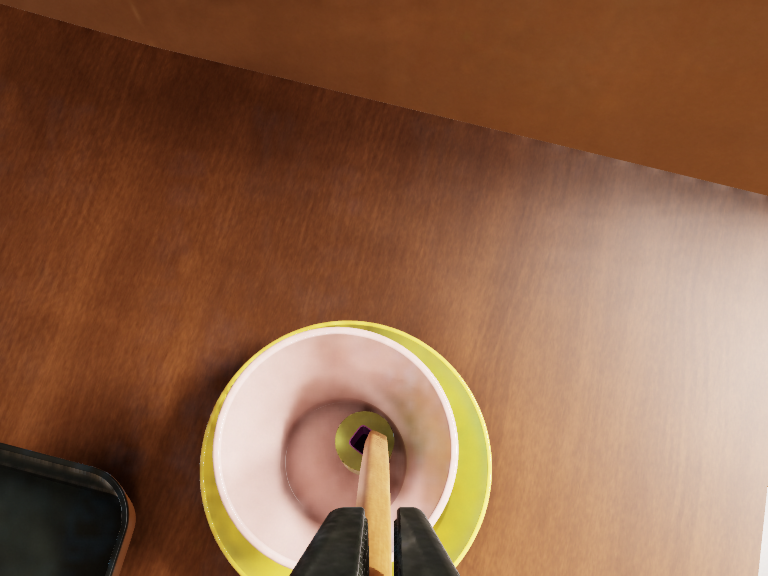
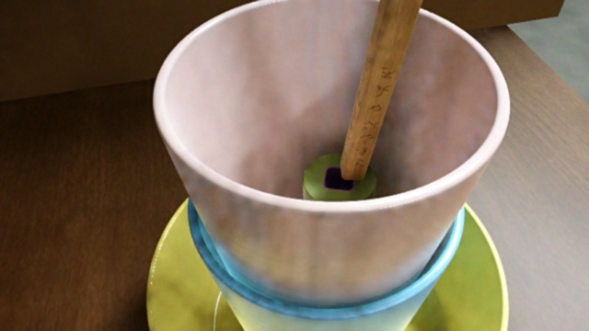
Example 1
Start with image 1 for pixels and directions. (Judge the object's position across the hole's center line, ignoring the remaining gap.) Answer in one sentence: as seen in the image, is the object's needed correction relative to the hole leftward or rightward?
Its needed correction is leftward.
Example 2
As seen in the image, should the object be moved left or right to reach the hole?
Left
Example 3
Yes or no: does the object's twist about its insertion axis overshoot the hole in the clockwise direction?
No
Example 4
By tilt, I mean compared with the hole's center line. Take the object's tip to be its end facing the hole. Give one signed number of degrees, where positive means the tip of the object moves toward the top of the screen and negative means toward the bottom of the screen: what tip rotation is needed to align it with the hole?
-11
